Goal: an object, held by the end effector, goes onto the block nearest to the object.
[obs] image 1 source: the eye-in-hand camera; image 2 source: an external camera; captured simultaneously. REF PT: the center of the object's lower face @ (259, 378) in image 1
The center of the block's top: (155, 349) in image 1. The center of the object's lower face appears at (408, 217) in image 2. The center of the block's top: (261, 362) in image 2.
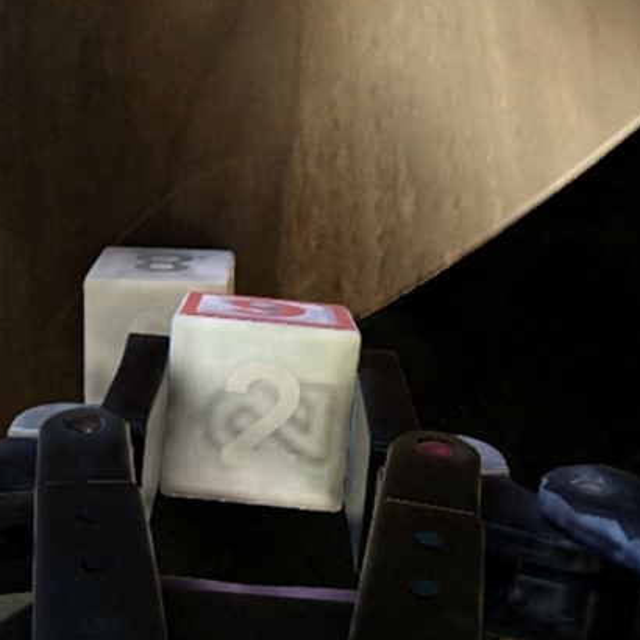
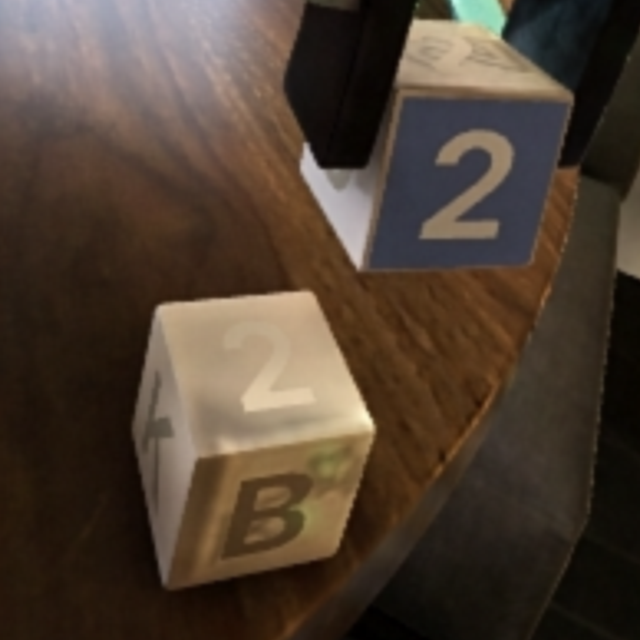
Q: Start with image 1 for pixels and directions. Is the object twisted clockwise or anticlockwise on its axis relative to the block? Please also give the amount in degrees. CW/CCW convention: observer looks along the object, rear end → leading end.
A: clockwise, 4 degrees
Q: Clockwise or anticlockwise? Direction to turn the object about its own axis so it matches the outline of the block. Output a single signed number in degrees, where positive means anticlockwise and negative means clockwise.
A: 4
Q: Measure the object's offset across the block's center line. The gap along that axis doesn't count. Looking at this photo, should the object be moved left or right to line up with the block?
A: It should be moved left.
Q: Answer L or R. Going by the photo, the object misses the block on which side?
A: R
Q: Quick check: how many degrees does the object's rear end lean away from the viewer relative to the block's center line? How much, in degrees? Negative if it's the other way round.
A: -8
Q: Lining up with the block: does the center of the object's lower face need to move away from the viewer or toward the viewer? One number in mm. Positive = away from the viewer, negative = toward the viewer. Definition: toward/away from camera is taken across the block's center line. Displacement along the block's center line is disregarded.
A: 7.1
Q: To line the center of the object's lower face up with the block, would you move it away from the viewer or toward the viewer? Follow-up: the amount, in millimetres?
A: away, 7.1 mm
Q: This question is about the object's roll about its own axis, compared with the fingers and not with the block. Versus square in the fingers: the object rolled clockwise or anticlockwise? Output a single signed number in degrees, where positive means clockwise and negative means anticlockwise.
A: 1
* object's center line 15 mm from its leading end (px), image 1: (259, 395)
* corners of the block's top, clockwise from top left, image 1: (82, 277), (229, 282), (225, 420), (84, 414)
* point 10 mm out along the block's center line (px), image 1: (150, 365)
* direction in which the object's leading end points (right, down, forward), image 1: [0.04, -0.15, 0.99]
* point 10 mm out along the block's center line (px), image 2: (273, 315)
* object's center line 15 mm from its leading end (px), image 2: (426, 134)
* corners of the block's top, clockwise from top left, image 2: (154, 301), (313, 287), (380, 429), (195, 459)
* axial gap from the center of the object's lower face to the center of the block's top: 24.8 mm
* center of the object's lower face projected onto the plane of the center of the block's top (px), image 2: (372, 332)
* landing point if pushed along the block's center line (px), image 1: (261, 338)
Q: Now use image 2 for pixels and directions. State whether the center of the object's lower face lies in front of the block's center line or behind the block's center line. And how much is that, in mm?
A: behind, 14.7 mm
